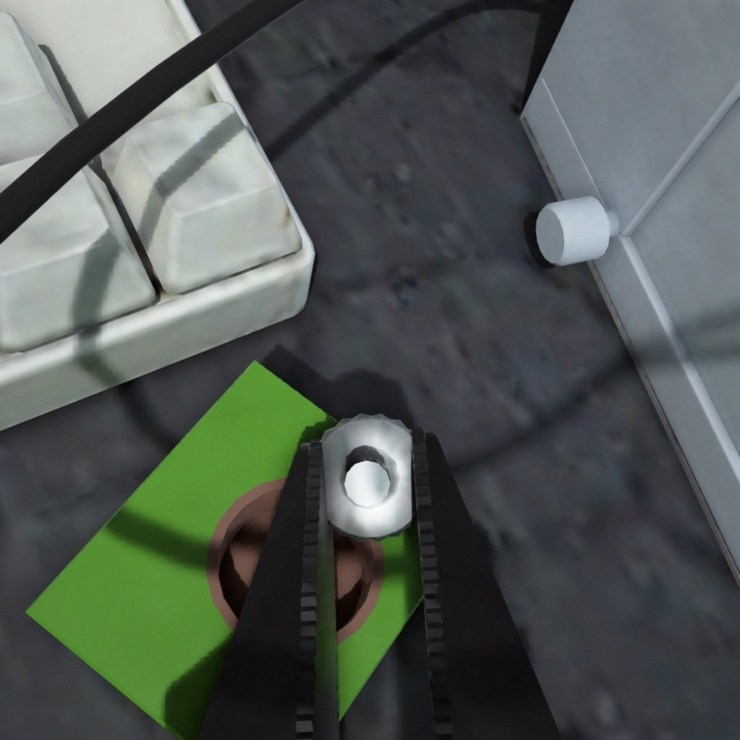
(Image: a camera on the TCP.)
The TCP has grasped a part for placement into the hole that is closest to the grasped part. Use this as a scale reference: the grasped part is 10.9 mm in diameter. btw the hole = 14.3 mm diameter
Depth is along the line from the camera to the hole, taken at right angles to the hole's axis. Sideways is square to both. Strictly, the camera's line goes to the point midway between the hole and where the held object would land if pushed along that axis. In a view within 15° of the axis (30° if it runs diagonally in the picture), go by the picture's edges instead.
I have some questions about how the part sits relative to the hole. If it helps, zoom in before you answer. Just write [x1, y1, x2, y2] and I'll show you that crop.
[190, 320, 610, 740]
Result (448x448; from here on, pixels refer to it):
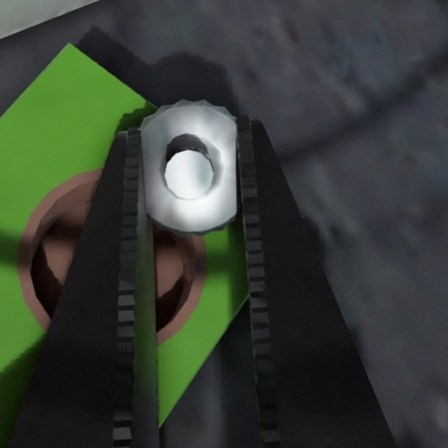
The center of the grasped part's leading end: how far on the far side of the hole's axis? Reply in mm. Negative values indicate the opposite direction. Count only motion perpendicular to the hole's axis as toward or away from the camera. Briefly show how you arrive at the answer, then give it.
Lower end at [193, 164], hole at [113, 258]
Gap along the axis ≈ 5.3 mm
Pushed straight in, it lands at [184, 181]
Its miss has a component of 100.0 px to the far side
Scale that way ≈ 11.07 px/mm
Offset = 100.0 / 11.07 = 9.0 mm
Answer: 9.0
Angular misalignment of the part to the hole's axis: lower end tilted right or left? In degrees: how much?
1 deg right
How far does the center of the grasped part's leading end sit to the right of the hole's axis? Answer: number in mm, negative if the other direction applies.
2.8
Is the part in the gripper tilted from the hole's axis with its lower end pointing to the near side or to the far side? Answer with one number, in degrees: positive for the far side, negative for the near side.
23
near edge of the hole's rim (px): [76, 338]
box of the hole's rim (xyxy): [29, 178, 195, 345]
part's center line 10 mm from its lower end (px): [190, 172]
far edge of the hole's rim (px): [148, 185]
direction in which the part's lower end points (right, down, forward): [0.03, 0.07, 1.00]
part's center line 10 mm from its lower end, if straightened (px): [214, 125]
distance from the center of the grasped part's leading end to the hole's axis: 9.4 mm
